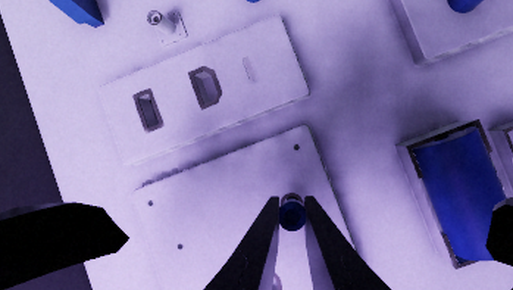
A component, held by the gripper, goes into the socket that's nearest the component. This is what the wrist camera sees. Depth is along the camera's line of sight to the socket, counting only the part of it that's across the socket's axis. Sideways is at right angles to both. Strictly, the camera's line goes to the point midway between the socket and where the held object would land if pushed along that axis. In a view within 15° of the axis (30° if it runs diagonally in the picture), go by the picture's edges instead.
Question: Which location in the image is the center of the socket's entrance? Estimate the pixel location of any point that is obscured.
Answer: [291, 204]

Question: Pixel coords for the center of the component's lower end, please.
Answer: [291, 205]

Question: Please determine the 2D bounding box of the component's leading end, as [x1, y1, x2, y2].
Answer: [284, 198, 299, 213]

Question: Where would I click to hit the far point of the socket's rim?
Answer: [289, 211]

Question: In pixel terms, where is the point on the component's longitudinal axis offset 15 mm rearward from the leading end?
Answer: [291, 210]

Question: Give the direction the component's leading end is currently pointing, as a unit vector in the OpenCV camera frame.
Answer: [-0.05, 0.13, 0.99]

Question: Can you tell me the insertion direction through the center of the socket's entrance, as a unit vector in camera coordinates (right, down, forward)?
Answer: [0.05, 0.03, 1.00]

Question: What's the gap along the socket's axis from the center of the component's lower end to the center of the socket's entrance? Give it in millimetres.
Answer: Unclear from this far: roughly 0 to 13 mm. A closer look would help.

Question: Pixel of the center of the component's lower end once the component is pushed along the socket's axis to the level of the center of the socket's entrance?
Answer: [292, 203]

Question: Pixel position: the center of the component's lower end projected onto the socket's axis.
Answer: [290, 206]

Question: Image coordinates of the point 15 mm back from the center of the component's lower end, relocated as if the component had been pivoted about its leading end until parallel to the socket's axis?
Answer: [288, 214]

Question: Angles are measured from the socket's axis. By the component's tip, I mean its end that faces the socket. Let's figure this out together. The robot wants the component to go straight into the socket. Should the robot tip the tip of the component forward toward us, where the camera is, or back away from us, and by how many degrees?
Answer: Forward toward us, 8 degrees.

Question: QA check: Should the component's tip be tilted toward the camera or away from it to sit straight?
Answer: The tip should be tilted 8° toward the camera.

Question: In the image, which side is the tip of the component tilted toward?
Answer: Left

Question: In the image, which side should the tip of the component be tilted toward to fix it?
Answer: Right
